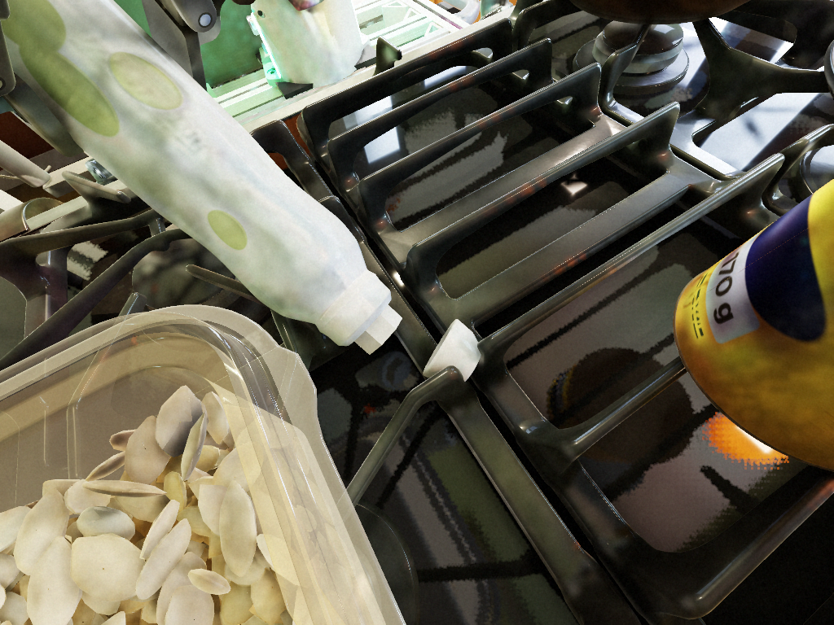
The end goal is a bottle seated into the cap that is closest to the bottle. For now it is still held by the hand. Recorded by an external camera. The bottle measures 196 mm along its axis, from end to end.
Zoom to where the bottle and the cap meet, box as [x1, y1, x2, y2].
[200, 150, 500, 450]
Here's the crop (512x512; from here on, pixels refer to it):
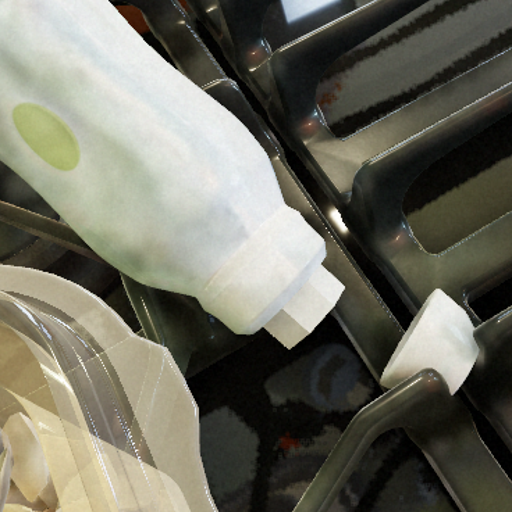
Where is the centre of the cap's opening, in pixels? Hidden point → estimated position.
(407,334)
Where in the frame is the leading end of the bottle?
(314,316)
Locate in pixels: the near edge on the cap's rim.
(411,335)
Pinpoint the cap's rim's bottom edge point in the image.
(382,376)
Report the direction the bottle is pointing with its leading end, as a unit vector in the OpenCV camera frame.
[0.71, 0.68, 0.19]
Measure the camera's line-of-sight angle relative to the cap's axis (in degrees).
87
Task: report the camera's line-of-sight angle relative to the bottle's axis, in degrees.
81
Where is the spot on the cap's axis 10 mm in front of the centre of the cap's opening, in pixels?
(377,316)
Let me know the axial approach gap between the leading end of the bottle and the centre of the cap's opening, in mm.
26.2
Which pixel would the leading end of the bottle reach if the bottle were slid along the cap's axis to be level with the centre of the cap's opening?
(389,362)
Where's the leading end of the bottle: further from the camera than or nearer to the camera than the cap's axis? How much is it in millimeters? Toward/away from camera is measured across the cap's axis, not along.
Unclear from this view: somewhere between 1.0 mm nearer and 23.0 mm further. A closer look or another angle would help.
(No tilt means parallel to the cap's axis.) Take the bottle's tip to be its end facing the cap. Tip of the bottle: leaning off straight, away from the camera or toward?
Away
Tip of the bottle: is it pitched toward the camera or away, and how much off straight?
Away, 16°
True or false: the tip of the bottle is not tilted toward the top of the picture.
True
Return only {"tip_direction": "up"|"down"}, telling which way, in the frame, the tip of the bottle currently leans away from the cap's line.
{"tip_direction": "down"}
